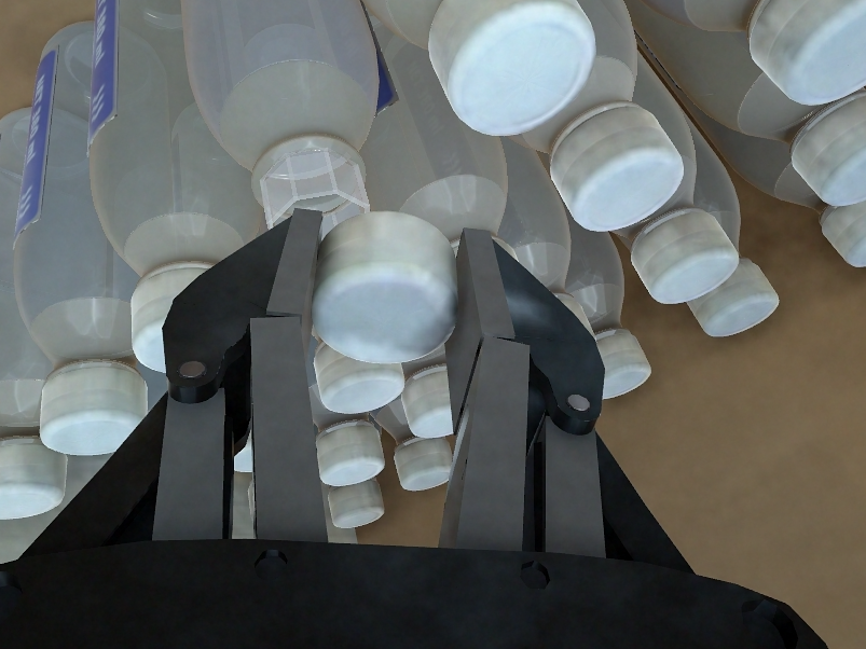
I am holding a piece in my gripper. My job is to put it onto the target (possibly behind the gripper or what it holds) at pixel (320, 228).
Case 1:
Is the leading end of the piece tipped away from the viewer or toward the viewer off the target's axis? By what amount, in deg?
11.1° away
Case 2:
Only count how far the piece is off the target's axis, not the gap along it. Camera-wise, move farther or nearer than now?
Farther
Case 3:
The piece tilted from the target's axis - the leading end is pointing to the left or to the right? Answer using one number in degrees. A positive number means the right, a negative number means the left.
13.1
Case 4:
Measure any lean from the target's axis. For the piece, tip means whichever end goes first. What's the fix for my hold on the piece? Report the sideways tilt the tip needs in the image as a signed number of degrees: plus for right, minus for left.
-13.1°
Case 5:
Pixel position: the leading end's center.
[386, 264]
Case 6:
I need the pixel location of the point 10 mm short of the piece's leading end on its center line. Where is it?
[385, 295]
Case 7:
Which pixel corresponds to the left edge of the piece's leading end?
[317, 270]
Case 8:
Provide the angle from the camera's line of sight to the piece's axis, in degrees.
44.0
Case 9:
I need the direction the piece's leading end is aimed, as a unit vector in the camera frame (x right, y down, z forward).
[0.00, -0.72, 0.69]
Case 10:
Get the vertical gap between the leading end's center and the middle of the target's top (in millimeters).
16.8
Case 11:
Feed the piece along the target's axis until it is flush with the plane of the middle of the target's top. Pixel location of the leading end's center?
[370, 210]
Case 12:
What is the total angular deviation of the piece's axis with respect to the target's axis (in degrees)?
17.0
